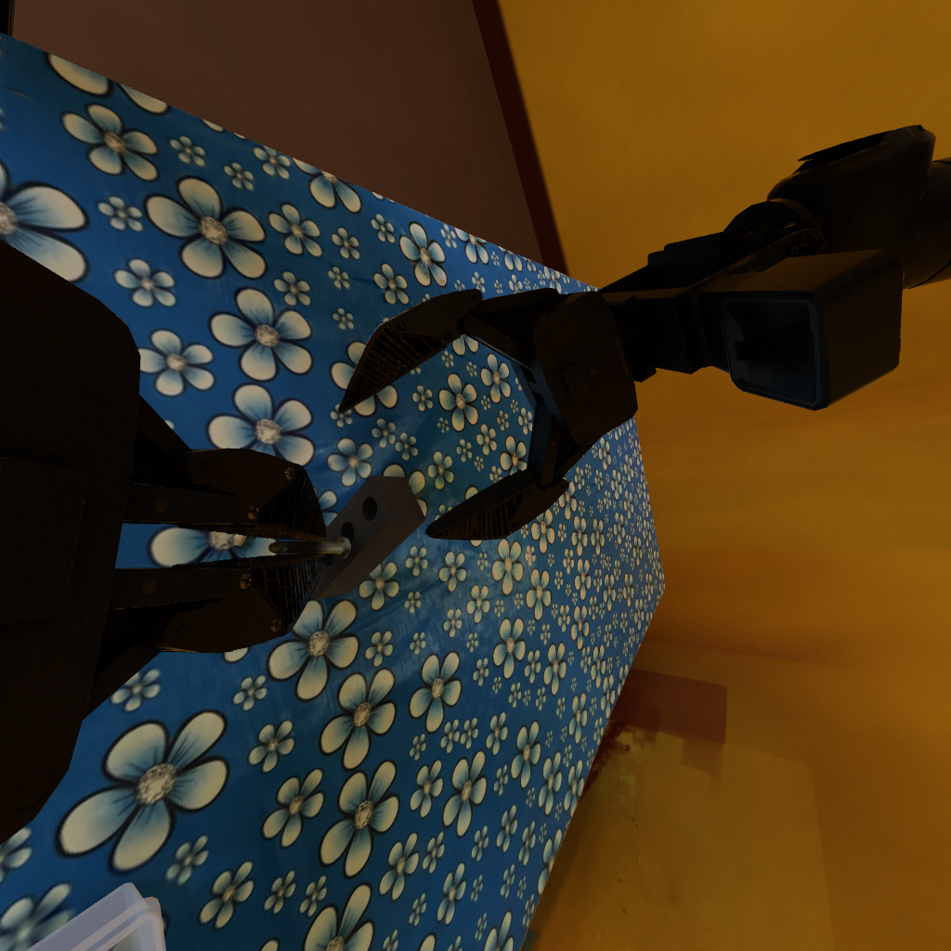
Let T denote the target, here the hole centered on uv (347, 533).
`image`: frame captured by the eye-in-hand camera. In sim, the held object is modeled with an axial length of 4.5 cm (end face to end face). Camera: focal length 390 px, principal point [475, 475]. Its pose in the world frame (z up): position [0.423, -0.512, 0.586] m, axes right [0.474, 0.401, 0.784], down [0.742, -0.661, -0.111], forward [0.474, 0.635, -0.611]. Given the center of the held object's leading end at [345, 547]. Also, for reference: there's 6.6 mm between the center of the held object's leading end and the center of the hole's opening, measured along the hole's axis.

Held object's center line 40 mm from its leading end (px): [281, 547]
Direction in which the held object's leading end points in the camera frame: [0.42, 0.16, 0.89]
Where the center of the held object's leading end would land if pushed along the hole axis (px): [355, 546]
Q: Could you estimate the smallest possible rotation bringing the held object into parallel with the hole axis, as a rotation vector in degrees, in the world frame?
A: [10, -9, 6]
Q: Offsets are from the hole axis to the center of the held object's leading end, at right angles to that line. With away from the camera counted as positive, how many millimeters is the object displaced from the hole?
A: -7.3 mm
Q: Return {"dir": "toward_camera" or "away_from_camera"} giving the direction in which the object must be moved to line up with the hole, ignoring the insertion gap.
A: {"dir": "away_from_camera"}
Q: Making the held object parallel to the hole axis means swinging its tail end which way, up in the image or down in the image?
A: Down
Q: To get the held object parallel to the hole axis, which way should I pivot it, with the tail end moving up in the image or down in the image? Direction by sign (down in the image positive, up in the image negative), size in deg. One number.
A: +5
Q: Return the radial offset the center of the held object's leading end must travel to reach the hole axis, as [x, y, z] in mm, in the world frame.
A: [-5.1, 5.0, -7.7]
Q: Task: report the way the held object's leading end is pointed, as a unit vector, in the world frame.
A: [0.74, 0.63, -0.23]
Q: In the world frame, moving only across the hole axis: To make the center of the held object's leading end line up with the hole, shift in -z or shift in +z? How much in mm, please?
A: -z, 7.7 mm
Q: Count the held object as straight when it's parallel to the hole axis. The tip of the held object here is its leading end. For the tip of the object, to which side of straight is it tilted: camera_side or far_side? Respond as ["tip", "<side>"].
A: ["tip", "far_side"]
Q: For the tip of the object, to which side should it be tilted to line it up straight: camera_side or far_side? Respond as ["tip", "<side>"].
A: ["tip", "camera_side"]
